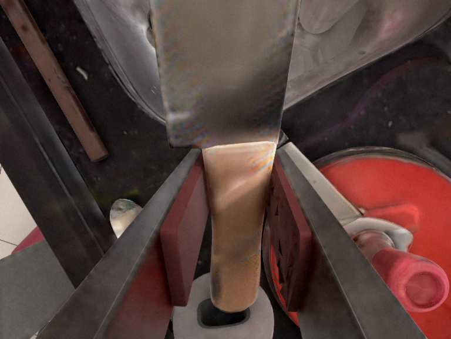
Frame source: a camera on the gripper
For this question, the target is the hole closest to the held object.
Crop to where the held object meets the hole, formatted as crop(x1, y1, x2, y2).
crop(70, 119, 290, 339)
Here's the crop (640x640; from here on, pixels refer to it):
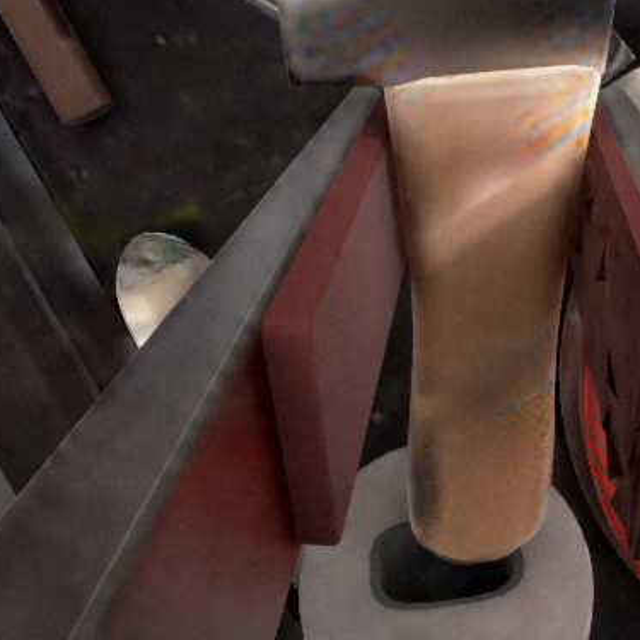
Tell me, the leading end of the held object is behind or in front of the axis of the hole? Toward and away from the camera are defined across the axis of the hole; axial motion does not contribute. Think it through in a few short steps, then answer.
Leading end at (476, 529), hole at (446, 558)
Gap along the axis ≈ 5.6 mm
Pushed straight in, it lands at (476, 547)
Its miss has a component of 10.9 px away from the viewer
Scale that way ≈ 4.69 px/mm
Offset = 10.9 / 4.69 = 2.3 mm
Answer: behind
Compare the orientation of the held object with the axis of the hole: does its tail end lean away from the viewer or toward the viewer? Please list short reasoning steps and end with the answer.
If it were straight, the held object would be seen about 35° from end-on
It's seen about 21° from end-on
Its tail end leans 35 - 21 = 14° toward the viewer, so its leading end points away from the viewer
Answer: toward
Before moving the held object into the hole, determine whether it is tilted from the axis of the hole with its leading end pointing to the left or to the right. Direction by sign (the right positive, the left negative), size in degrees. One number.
0
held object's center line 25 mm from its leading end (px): (477, 474)
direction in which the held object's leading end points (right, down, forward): [0.02, 0.79, 0.61]
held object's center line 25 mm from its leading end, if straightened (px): (476, 444)
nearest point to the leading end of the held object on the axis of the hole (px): (445, 540)
